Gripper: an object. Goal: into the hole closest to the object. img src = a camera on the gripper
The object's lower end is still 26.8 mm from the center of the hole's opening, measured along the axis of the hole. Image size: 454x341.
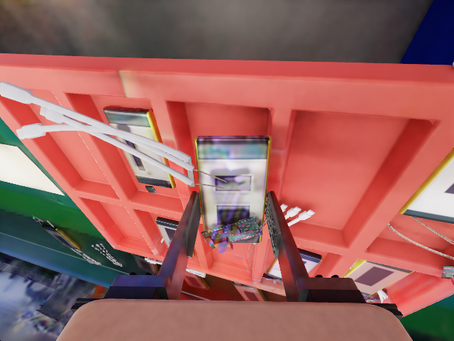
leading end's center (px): [233, 192]
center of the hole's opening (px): [222, 179]
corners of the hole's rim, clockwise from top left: [165, 99], [273, 108], [259, 230], [195, 216]
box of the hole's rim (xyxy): [165, 99, 273, 230]
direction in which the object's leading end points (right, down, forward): [0.03, -0.52, 0.85]
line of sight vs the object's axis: 37°
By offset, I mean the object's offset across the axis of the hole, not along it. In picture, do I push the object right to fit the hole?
No
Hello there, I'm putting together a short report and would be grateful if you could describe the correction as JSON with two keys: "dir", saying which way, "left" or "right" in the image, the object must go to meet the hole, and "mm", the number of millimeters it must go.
{"dir": "left", "mm": 14.4}
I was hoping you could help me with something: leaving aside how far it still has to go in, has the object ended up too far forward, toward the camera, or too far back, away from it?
forward
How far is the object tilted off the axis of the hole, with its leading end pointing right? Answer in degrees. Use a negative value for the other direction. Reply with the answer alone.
-10
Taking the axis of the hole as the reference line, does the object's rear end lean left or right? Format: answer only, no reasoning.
right
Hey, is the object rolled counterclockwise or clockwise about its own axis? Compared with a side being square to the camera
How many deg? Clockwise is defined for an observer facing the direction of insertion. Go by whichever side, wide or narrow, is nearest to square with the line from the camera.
0°
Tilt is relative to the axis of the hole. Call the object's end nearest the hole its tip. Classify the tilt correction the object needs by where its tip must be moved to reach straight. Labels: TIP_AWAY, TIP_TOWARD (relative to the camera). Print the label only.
TIP_TOWARD
